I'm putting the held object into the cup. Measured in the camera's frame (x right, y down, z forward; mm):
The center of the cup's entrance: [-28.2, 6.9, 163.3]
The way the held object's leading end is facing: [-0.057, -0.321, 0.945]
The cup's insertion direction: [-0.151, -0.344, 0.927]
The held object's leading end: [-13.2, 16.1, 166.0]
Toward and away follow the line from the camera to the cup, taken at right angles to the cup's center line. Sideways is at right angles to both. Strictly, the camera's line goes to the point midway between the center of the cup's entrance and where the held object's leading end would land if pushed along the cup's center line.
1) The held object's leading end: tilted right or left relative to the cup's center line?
Right

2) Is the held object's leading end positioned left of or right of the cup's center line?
Right

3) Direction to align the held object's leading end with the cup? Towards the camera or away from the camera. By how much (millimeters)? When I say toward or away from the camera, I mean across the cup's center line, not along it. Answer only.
Towards, 10 mm

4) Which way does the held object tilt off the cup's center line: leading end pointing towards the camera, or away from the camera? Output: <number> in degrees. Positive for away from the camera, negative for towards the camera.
+2
